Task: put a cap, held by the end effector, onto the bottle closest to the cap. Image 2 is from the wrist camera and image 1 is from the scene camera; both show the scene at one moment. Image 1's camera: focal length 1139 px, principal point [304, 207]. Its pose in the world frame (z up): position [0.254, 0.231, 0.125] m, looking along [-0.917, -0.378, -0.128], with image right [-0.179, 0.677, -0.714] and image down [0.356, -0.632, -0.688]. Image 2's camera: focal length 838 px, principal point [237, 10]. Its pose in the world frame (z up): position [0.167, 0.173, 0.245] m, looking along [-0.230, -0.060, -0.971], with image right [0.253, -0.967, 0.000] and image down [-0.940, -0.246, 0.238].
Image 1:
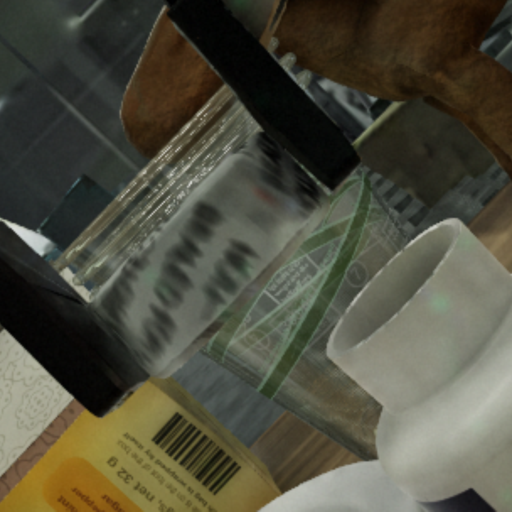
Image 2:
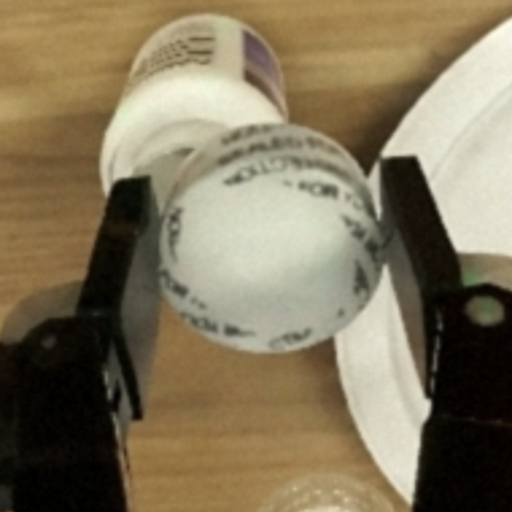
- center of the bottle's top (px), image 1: [391, 286]
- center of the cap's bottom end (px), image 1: [248, 292]
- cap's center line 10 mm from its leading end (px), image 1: [202, 247]
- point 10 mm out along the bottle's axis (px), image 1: [348, 244]
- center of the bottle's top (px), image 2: [192, 210]
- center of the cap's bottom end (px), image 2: [268, 210]
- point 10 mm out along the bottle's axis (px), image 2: [190, 233]
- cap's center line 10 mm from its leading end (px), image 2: [270, 241]
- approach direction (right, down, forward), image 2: [0.00, -0.24, 0.97]
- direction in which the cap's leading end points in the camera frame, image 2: [0.00, -0.33, 0.94]
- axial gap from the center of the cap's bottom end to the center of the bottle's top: 17.5 mm
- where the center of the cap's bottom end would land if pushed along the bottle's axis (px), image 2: [265, 171]
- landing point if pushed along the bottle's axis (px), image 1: [327, 367]
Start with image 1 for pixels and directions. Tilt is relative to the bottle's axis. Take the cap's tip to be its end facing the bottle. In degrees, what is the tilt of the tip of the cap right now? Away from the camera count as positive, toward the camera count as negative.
-5°
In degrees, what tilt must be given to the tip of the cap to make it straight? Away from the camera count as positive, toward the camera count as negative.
+5°
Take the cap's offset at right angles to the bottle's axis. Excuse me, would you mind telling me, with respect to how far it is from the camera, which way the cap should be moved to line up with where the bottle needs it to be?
Farther from the camera
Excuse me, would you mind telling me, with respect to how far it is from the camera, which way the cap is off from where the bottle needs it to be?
Too near the camera
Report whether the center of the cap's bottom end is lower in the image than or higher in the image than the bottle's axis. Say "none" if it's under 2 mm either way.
lower
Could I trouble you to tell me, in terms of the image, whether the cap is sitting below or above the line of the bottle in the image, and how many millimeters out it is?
Below, 16.7 mm
